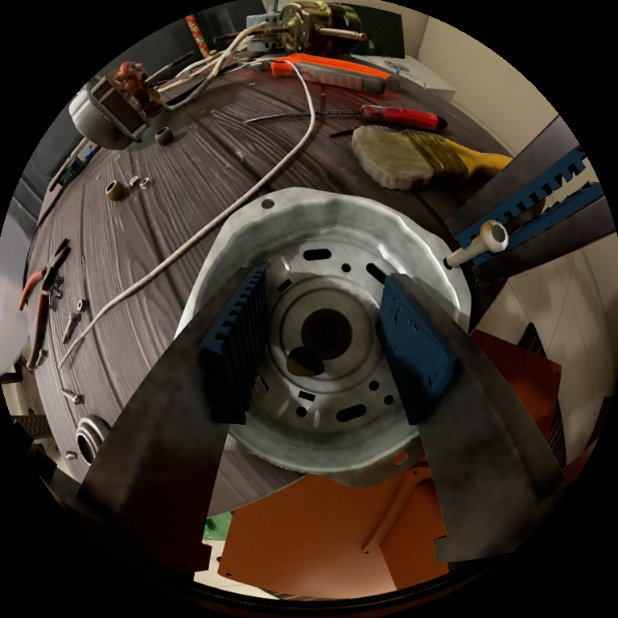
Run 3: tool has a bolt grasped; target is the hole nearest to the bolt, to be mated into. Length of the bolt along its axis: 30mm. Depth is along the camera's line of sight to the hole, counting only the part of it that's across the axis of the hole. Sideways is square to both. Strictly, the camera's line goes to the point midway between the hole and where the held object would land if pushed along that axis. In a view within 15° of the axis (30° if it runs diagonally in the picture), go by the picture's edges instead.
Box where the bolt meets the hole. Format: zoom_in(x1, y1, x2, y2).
zoom_in(410, 200, 510, 300)
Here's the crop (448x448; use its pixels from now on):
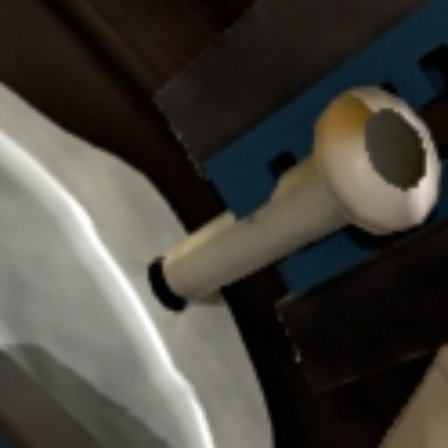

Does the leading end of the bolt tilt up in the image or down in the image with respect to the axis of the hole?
up

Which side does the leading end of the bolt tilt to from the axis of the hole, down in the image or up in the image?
up

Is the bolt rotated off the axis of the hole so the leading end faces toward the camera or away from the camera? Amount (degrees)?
18° away

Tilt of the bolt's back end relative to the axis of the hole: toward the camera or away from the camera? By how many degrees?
18° toward

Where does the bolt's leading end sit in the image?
(184, 273)

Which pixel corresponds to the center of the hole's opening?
(171, 284)

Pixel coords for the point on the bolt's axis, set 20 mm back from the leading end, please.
(305, 203)

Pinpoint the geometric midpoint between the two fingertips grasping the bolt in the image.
(317, 193)

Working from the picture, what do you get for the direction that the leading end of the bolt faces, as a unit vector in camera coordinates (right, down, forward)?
[0.25, 0.00, 0.97]

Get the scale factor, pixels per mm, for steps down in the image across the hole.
13.0

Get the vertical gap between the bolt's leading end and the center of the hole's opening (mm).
2

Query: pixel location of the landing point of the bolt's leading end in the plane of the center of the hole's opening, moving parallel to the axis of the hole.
(171, 282)

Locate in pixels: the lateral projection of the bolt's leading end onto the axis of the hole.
(185, 274)
